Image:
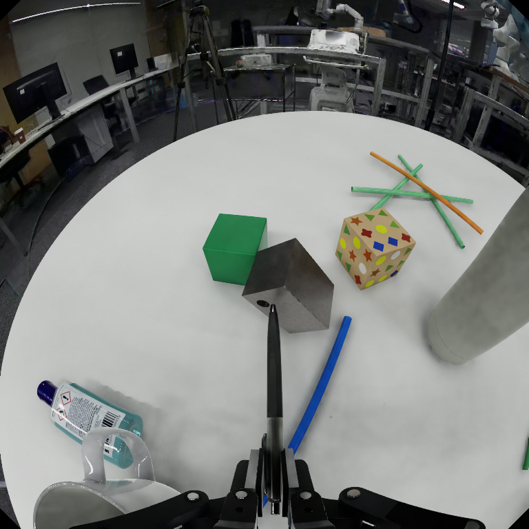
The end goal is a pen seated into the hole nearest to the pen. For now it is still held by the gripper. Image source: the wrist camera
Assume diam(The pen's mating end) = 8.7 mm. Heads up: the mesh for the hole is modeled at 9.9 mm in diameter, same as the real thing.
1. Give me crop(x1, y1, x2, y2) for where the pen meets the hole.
crop(210, 260, 310, 360)
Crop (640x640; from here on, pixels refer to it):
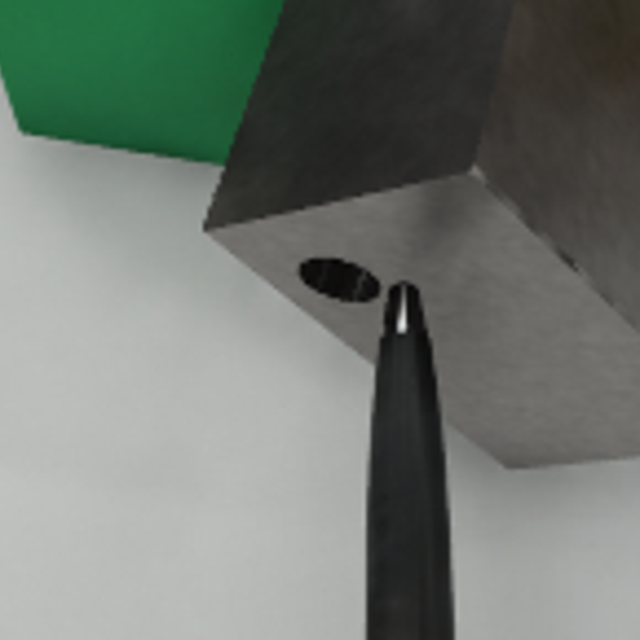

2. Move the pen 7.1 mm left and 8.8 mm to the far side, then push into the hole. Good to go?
Not yet. Swing the pen's tail end 14 deg left and 5 deg to the far side, pivoting on its leading end. Then make that move, and slide it straight in.
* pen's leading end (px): (403, 287)
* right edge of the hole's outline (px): (381, 292)
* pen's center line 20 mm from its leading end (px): (406, 450)
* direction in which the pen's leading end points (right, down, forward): [0.00, -0.75, 0.66]
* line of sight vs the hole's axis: 62 deg
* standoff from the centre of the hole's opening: 3.4 mm
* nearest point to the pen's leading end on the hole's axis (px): (332, 305)
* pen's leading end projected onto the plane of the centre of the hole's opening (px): (410, 261)
